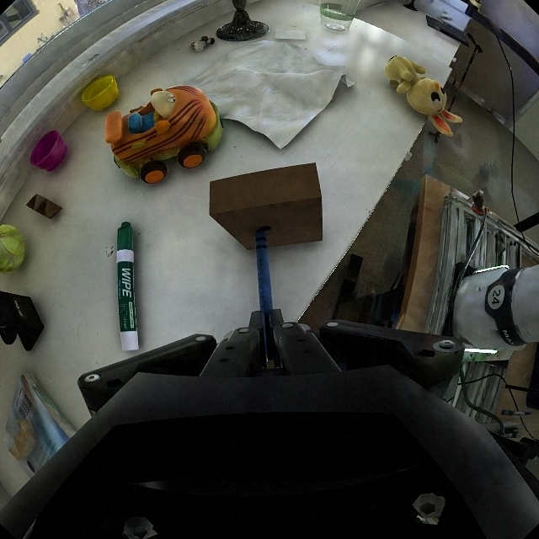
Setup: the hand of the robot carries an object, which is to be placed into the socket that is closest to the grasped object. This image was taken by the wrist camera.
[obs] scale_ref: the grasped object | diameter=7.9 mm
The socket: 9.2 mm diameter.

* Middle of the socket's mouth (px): (265, 228)
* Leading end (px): (260, 232)
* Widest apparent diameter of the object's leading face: 11 px
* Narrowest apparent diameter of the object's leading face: 5 px
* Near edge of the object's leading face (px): (260, 229)
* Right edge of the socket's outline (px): (271, 228)
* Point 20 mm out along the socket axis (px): (267, 256)
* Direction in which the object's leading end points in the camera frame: [-0.08, -0.92, 0.38]
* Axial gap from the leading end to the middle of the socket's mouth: 2 mm
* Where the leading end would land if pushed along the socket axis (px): (260, 229)
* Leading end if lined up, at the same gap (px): (265, 231)

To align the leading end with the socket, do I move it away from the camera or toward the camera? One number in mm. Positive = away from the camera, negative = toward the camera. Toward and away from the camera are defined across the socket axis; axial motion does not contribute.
0

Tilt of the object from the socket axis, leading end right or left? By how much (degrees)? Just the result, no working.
1 degree left

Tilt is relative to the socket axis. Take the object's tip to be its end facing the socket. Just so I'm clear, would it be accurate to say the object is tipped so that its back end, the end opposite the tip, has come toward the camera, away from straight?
Yes

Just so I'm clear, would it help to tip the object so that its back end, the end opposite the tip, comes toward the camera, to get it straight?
No
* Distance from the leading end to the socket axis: 3 mm
